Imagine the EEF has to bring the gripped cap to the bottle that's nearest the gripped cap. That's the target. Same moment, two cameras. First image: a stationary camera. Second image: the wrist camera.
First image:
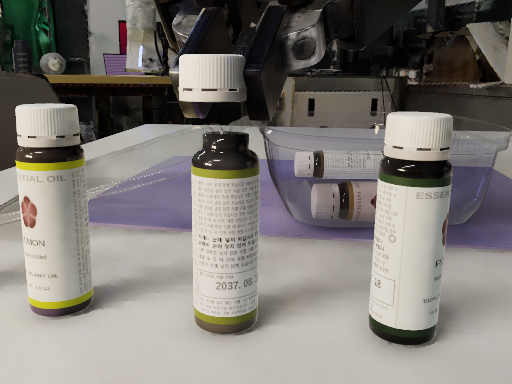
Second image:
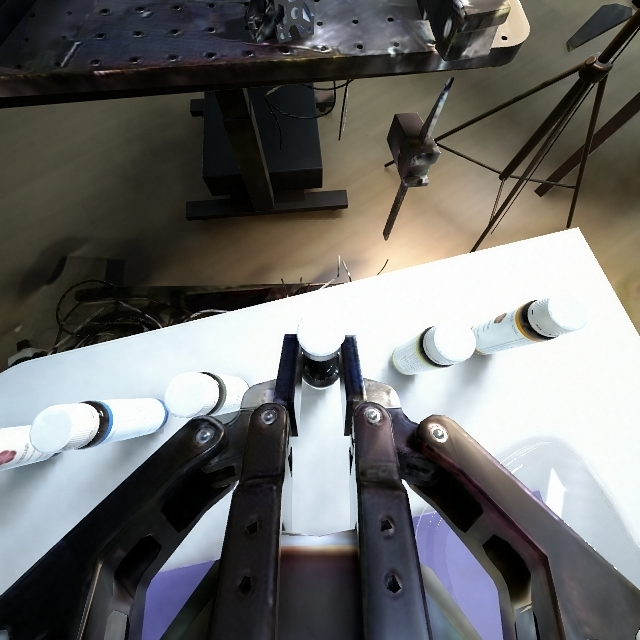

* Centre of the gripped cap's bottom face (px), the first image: (213, 100)
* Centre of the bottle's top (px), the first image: (225, 133)
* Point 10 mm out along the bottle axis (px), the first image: (225, 104)
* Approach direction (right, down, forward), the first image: [-0.01, 0.97, 0.23]
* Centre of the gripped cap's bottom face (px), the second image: (320, 338)
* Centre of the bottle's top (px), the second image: (320, 363)
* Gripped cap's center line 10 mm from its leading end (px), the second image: (320, 334)
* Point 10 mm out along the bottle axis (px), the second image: (320, 361)
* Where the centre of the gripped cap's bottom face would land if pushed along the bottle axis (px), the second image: (320, 343)
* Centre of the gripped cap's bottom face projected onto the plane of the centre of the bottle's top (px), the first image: (213, 137)

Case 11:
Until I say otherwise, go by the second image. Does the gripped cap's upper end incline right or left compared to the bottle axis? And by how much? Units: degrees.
Right, 1°

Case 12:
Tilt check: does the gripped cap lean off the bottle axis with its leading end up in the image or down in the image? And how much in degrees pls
0°

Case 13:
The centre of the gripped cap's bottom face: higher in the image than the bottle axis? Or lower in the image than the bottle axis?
Higher
